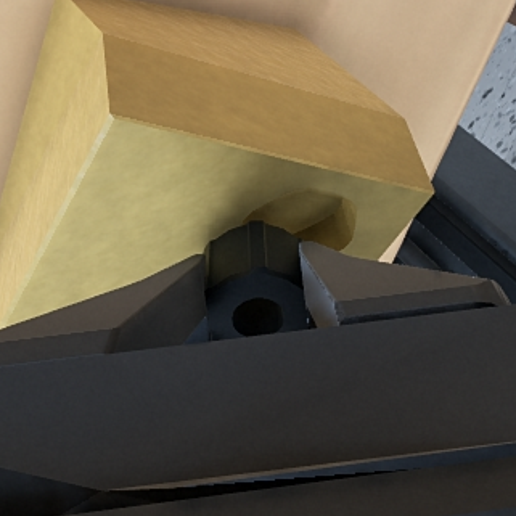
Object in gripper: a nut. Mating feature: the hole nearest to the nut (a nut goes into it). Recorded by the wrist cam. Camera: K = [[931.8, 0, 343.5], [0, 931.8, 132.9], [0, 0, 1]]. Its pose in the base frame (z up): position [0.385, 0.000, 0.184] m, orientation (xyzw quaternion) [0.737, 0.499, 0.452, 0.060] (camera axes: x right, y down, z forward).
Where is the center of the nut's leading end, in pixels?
[255, 263]
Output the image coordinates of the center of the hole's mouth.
[298, 231]
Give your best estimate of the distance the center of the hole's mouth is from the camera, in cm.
18.4 cm
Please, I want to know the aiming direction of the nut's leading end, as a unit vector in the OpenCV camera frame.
[-0.11, -0.49, 0.86]
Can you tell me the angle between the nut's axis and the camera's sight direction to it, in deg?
37 deg
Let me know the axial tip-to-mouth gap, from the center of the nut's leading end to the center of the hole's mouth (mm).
4.6 mm
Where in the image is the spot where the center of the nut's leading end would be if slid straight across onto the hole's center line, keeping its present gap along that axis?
[303, 249]
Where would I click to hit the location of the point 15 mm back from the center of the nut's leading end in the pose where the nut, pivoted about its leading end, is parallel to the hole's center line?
[269, 328]
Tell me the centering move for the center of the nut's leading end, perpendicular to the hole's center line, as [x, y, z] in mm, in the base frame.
[-0.7, 8.7, 3.9]
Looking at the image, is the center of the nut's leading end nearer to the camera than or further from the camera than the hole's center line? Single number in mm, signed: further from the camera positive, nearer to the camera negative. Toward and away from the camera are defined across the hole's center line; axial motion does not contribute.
0.7
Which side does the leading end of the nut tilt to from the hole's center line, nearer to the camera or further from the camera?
further
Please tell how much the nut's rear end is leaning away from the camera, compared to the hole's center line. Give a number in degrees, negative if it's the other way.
-16
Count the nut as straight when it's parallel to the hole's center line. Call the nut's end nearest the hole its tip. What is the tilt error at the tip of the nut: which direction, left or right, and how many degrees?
Right, 5°
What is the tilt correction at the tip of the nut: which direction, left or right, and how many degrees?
Left, 5°
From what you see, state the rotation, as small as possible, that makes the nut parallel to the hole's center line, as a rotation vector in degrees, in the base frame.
[-5, 15, 6]
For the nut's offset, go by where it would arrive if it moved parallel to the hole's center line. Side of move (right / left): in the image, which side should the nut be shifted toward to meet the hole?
Right
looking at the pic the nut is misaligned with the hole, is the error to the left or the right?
to the left
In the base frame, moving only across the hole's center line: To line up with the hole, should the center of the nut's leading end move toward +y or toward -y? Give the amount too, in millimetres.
+y, 8.7 mm
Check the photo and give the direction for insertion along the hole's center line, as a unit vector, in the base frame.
[0.01, 0.41, -0.91]
